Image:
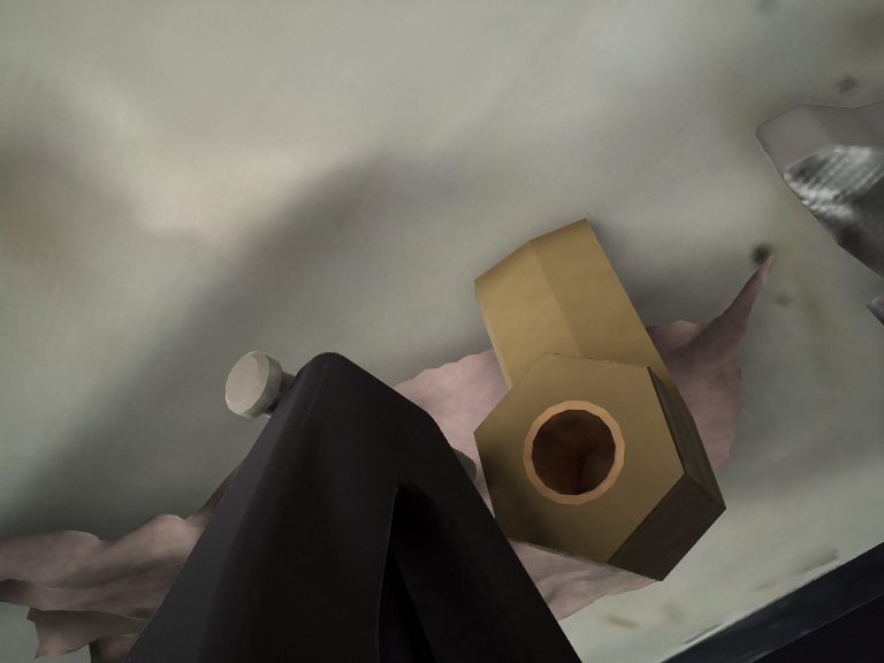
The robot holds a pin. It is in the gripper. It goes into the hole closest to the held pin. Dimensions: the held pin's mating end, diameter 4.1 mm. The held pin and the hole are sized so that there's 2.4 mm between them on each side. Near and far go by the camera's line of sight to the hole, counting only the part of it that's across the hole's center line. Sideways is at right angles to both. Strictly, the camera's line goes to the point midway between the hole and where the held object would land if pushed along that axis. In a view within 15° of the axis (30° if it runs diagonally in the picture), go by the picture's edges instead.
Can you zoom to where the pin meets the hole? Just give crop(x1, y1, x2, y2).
crop(250, 220, 630, 600)
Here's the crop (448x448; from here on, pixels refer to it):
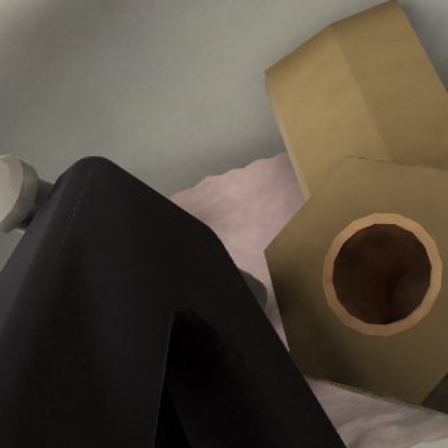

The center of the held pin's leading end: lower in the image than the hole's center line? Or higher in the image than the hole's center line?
Lower

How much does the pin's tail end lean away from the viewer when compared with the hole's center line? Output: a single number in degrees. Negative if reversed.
+17

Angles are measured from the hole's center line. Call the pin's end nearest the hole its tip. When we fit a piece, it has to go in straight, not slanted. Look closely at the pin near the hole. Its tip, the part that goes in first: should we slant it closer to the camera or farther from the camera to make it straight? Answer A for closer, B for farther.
B

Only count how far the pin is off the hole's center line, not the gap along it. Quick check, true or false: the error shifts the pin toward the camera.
False

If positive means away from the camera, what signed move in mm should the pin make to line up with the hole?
-8.6 mm
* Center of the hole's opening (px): [380, 273]
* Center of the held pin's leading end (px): [252, 299]
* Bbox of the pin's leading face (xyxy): [234, 278, 269, 321]
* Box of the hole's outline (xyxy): [332, 223, 430, 324]
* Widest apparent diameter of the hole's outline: 104 px
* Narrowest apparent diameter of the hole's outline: 97 px
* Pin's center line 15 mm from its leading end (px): [133, 249]
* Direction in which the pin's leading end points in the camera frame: [0.64, 0.37, 0.67]
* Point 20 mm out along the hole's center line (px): [297, 220]
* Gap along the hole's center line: 2.9 mm
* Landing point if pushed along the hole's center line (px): [264, 305]
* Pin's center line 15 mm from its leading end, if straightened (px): [173, 266]
